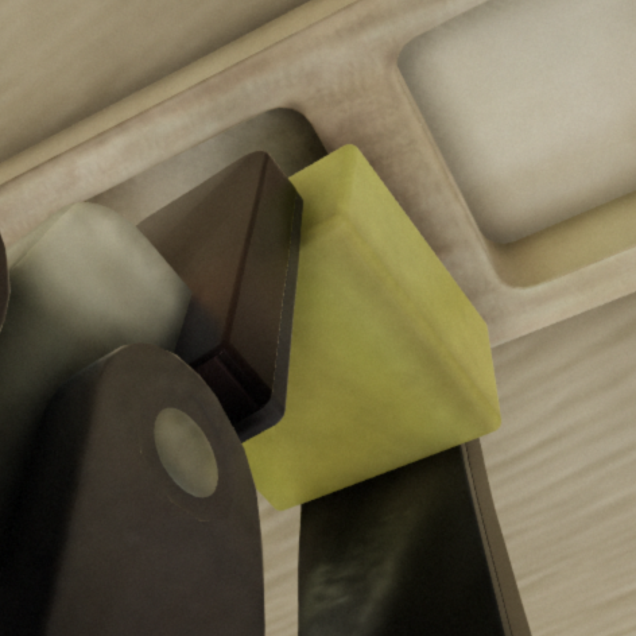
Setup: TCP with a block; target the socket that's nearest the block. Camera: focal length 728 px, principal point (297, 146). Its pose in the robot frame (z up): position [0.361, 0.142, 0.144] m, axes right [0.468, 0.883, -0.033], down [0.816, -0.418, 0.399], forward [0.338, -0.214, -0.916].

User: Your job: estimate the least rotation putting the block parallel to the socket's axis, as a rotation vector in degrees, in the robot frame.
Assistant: [-6, 0, 0]
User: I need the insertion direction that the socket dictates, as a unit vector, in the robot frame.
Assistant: [0.00, 0.00, -1.00]
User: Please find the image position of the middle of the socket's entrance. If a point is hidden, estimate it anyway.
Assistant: (241, 278)
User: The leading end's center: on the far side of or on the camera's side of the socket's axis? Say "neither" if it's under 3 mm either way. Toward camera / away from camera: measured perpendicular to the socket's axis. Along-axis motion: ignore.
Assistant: camera's side
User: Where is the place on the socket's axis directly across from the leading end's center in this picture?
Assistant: (236, 304)
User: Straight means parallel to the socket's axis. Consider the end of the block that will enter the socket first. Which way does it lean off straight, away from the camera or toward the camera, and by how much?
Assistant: Toward the camera, 3°
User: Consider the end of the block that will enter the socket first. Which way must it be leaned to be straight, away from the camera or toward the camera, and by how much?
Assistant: Away from the camera, 3°
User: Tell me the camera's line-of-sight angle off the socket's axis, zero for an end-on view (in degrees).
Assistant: 34 degrees
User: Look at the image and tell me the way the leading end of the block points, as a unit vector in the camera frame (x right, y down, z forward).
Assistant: [0.13, -0.44, 0.89]
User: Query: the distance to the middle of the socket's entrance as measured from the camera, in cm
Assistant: 10.2 cm
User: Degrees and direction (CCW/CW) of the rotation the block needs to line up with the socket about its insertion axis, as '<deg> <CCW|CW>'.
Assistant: 8 CW
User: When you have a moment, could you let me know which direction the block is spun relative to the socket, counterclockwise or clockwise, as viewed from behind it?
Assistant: Counterclockwise
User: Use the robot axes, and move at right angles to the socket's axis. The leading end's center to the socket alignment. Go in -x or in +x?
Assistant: -x
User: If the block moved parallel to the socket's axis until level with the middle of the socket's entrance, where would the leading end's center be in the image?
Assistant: (321, 262)
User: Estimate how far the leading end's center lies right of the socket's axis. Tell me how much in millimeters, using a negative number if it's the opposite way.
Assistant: 10.7
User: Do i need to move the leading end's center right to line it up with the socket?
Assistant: no
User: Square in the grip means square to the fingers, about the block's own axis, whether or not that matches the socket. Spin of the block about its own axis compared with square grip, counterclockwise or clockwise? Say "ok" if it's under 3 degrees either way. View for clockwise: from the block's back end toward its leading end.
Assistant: ok
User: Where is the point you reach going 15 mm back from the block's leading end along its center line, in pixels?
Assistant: (307, 371)
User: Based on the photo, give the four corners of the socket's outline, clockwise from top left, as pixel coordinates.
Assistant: (43, 220), (297, 96), (429, 332), (196, 424)
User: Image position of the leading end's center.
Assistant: (321, 287)
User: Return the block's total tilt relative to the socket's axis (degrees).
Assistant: 6 degrees
